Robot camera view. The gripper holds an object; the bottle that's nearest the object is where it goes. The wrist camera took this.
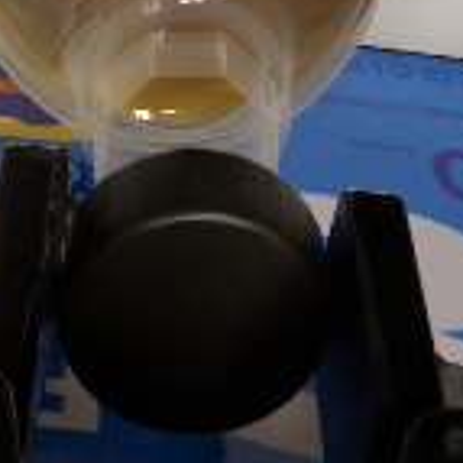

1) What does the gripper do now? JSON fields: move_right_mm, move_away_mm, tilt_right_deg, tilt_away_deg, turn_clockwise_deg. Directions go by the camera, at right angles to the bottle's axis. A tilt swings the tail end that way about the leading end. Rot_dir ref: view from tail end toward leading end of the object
{"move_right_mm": 0.2, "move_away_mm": -0.1, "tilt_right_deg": 0, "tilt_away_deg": 4, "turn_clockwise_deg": 0}
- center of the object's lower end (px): x=192, y=267
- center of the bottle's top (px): x=187, y=150
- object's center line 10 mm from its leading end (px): x=194, y=313
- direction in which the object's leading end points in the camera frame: [-0.04, -0.52, 0.85]
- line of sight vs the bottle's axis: 29°
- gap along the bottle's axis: 26.4 mm
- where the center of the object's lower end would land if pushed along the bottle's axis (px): x=185, y=150
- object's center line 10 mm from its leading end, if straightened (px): x=194, y=318
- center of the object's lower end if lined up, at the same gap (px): x=193, y=266
